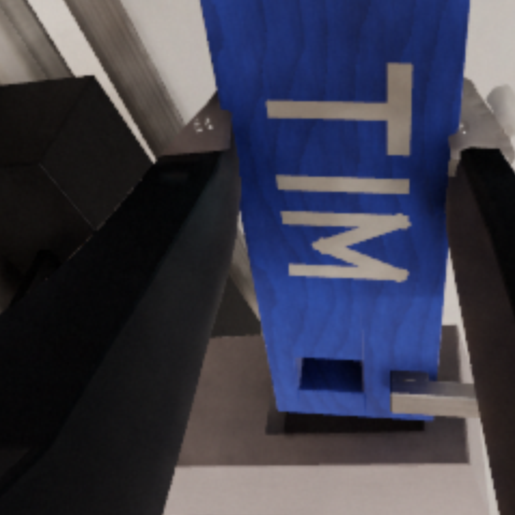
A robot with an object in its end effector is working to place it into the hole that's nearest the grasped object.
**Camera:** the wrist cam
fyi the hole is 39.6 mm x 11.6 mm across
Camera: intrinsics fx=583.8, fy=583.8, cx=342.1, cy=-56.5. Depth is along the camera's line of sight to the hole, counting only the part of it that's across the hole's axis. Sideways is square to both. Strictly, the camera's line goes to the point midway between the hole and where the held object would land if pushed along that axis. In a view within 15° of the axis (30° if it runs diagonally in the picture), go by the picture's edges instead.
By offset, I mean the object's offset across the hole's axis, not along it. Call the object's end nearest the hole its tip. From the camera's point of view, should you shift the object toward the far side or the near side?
The far side
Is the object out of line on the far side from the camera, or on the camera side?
On the camera side, 5 mm.
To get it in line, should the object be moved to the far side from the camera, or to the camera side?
To the far side from the camera, 5 mm.
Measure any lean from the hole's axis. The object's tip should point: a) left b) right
b
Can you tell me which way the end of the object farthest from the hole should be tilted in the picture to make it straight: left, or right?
Left
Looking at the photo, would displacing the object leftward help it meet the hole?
Yes
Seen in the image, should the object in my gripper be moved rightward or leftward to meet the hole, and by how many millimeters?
Leftward, 3 mm
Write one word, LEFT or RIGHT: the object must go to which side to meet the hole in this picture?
LEFT
